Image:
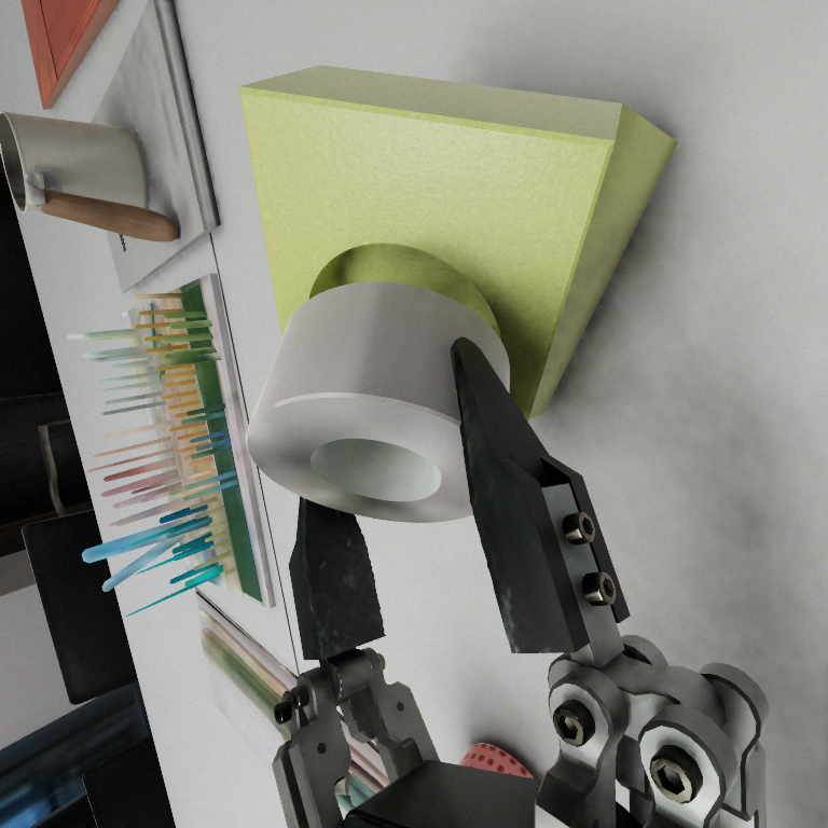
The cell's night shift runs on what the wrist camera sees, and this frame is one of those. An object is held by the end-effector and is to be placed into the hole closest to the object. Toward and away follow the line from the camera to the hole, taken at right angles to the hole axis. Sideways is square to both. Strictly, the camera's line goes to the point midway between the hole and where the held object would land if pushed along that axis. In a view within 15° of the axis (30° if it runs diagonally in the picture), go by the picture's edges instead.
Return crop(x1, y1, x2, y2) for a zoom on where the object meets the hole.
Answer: crop(190, 100, 660, 570)
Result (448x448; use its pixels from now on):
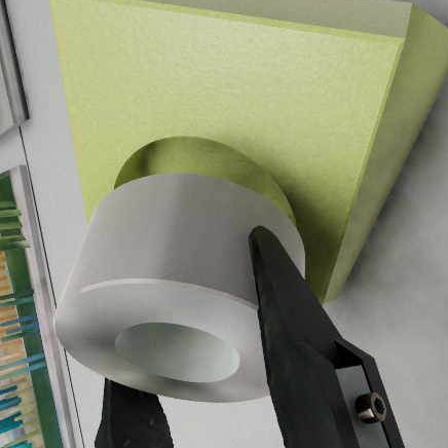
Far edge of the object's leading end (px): [160, 304]
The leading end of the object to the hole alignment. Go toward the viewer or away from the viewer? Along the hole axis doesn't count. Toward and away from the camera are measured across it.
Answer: Away
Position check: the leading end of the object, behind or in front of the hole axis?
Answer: In front
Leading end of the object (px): [195, 256]
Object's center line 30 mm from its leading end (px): [179, 346]
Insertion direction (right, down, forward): [0.34, -0.64, 0.69]
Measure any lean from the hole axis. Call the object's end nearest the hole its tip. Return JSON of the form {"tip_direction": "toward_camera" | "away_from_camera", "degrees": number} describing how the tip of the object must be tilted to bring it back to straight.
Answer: {"tip_direction": "away_from_camera", "degrees": 6}
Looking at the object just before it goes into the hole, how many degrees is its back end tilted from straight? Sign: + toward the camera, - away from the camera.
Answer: -6°
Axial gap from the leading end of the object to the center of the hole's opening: 15.4 mm
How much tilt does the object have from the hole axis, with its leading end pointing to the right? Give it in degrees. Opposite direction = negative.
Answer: -17
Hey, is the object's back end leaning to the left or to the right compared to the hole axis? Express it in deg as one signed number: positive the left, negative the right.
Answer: -17
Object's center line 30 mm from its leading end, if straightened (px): [151, 326]
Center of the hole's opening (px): [200, 233]
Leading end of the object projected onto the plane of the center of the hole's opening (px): [213, 228]
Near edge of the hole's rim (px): [249, 157]
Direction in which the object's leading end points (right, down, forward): [0.12, -0.82, 0.55]
